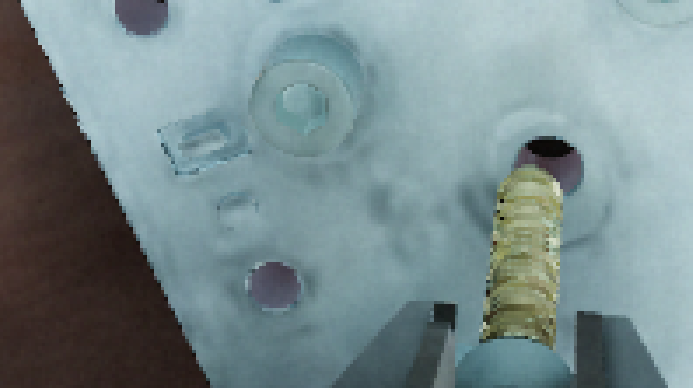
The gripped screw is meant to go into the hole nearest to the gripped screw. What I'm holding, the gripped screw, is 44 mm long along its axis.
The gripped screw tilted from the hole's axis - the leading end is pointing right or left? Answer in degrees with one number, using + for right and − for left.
0
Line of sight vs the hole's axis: 24°

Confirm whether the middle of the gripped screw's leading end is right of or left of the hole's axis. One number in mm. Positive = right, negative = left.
-2

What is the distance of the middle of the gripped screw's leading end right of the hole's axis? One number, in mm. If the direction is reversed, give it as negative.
-2
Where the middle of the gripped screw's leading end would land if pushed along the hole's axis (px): [530, 179]
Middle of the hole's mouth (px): [548, 168]
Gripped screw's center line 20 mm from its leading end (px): [520, 290]

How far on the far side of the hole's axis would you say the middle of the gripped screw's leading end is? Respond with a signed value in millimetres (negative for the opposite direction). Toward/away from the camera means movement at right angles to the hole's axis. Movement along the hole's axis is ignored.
2
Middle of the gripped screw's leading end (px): [529, 187]
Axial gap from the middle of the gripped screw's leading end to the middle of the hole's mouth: 2 mm
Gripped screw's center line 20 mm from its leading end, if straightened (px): [522, 266]

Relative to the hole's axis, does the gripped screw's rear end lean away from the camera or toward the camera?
Away

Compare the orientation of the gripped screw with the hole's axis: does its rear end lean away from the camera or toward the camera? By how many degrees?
9° away
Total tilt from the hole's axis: 9°
